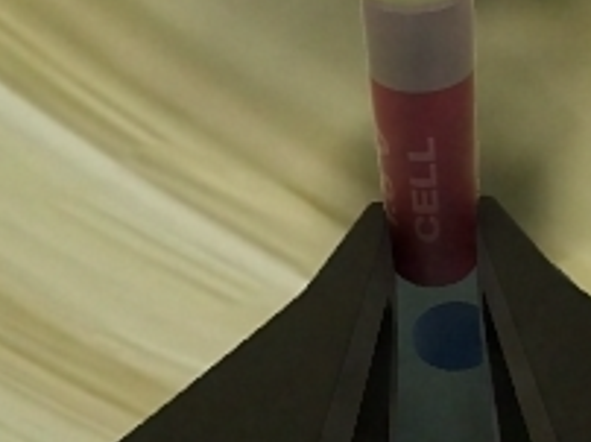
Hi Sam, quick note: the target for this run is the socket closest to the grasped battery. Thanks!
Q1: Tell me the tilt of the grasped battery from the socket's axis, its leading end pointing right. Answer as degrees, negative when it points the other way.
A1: 0
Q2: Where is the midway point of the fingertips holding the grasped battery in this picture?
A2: [433, 227]
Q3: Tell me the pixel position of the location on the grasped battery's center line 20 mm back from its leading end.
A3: [428, 169]
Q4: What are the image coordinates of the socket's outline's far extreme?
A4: [453, 301]
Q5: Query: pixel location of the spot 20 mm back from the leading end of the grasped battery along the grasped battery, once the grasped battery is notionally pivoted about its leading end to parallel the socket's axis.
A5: [429, 169]
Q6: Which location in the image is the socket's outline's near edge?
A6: [457, 371]
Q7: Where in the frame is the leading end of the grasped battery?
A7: [435, 261]
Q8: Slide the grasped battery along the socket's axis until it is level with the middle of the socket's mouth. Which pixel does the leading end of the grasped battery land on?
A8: [440, 348]
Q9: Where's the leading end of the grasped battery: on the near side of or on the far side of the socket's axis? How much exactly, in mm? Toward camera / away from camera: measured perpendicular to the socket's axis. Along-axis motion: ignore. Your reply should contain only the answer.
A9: 3 mm to the near side
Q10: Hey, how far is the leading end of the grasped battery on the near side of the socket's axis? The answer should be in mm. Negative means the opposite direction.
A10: 3
